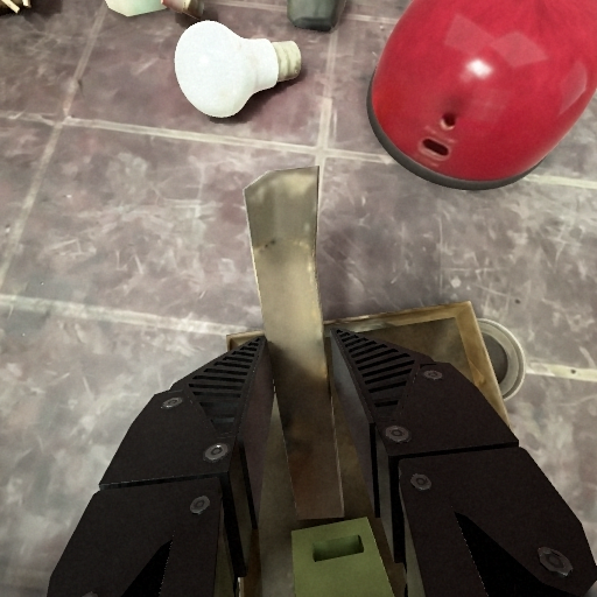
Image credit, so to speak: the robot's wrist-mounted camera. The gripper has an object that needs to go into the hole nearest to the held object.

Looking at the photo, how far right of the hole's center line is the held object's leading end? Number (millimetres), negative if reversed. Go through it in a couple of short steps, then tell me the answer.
Leading end at [321, 513], hole at [337, 547]
Gap along the axis ≈ 19.6 mm
Pushed straight in, it lands at [326, 548]
Its miss has a component of 11.4 px left
Scale that way ≈ 2.07 px/mm
Offset = 11.4 / 2.07 = 5.5 mm
So: -5.5
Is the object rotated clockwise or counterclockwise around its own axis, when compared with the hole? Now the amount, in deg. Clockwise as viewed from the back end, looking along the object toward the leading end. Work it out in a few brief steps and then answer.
Across its leading end, its midline runs from [298, 514] to [344, 513]
Matched to the hole, that would run from [298, 518] to [343, 509]
So it's rolled about 11° clockwise
So: clockwise, 11°
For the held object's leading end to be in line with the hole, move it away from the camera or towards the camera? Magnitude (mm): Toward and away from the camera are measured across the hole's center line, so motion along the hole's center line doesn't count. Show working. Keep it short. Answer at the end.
Leading end at [321, 513], hole at [337, 547]
Gap along the axis ≈ 19.6 mm
Pushed straight in, it lands at [326, 548]
Its miss has a component of 1.0 px away from the camera
Scale that way ≈ 2.09 px/mm
Offset = 1.0 / 2.09 = 0.5 mm
So: towards, 0.5 mm
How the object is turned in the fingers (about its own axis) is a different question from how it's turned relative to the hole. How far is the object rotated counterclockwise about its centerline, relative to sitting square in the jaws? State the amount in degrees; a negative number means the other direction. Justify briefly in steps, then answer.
Across its leading end, its midline runs from [298, 514] to [344, 513]
Square in the fingers, that would run from [298, 516] to [344, 510]
So it's rolled about 7° clockwise
So: -7
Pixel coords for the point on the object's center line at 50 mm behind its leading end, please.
[307, 418]
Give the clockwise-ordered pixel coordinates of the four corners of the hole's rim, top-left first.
[311, 543], [359, 534], [365, 552], [313, 562]
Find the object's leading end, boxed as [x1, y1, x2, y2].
[297, 506, 344, 521]
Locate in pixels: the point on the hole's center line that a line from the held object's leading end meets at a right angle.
[332, 513]
